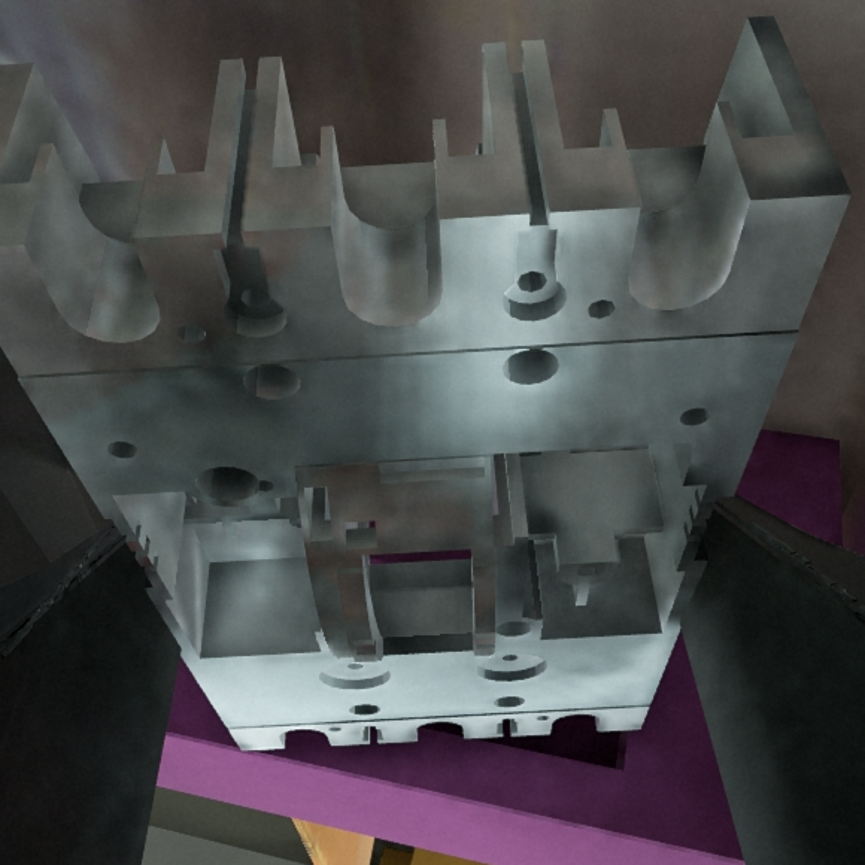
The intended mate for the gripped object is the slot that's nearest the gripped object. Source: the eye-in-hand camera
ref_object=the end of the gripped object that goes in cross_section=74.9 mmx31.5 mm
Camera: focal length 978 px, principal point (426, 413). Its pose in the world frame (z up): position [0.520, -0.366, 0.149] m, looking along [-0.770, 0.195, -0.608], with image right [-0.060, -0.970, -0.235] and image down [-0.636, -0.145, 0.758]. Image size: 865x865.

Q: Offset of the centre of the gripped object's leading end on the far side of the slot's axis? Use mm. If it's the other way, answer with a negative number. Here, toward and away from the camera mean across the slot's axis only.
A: -5
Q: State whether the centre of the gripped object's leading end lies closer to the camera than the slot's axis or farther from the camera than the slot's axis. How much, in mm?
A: closer, 5 mm
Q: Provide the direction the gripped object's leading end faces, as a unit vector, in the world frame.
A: [-1.00, 0.03, -0.06]
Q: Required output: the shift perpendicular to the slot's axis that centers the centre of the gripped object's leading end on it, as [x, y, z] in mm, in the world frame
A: [0.0, 0.8, -4.5]
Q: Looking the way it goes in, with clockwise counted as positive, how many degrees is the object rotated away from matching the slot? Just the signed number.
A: -16
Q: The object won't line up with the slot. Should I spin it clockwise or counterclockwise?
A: Spin it 16° clockwise.
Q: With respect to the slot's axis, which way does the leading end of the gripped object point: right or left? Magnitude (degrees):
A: 0°
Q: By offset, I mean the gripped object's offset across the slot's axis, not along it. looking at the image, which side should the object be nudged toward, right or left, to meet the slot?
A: right
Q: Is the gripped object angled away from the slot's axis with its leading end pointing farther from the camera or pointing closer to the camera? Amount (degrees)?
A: farther, 4°
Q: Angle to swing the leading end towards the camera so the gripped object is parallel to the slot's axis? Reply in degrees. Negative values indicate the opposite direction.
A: 4
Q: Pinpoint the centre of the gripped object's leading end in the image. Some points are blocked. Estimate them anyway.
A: (436, 661)
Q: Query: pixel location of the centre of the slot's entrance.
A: (439, 646)
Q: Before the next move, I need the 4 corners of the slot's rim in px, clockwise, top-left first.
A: (285, 543), (642, 606), (623, 770), (229, 687)
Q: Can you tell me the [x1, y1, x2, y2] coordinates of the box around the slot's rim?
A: [229, 543, 642, 770]
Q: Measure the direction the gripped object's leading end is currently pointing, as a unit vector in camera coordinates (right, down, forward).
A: [0.05, 0.59, 0.81]
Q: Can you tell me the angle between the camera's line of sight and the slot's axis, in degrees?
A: 26°
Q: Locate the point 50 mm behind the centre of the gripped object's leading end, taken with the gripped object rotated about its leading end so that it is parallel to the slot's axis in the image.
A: (420, 522)
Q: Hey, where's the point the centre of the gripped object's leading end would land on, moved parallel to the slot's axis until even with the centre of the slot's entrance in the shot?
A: (437, 667)
